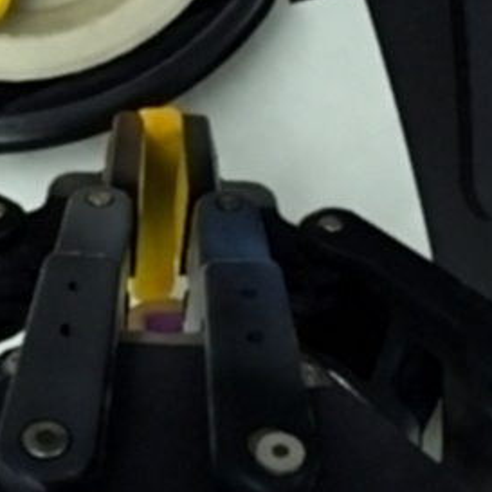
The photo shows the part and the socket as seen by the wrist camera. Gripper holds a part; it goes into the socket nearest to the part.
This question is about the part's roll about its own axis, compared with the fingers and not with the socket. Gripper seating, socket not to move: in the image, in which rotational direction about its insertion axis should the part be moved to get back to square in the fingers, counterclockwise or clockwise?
Clockwise

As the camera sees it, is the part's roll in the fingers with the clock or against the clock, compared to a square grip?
against the clock

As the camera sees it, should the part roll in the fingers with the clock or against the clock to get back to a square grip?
with the clock

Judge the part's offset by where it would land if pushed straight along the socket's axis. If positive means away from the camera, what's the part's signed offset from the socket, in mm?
-4.8 mm

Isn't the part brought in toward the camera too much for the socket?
Yes

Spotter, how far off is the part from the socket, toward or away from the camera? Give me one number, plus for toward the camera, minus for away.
+4.8 mm

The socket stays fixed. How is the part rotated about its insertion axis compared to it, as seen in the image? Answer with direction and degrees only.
counterclockwise 10.9 degrees

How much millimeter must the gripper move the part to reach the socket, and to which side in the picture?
7.2 mm to the right

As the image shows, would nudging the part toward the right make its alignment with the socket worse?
No
